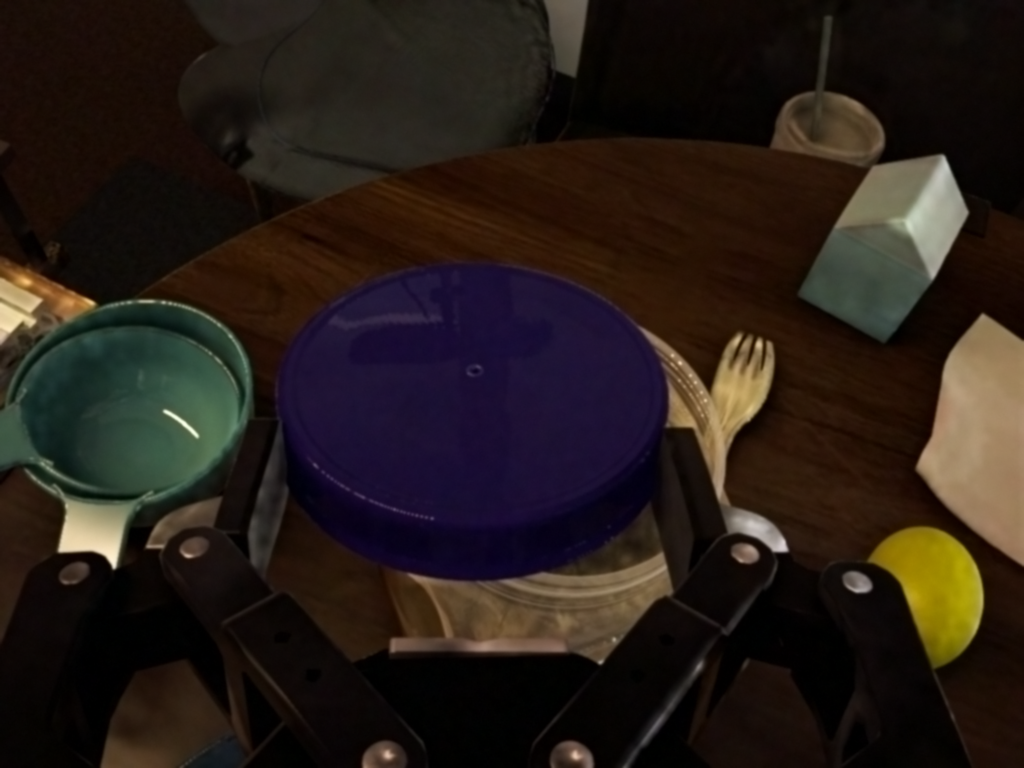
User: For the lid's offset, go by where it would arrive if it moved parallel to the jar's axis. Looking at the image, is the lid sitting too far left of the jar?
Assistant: Yes

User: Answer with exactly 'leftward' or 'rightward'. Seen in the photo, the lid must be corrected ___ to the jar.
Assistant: rightward

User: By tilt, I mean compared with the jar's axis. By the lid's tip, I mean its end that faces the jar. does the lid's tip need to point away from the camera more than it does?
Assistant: yes

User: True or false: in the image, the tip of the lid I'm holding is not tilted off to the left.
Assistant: True

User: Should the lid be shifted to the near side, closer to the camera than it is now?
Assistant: No
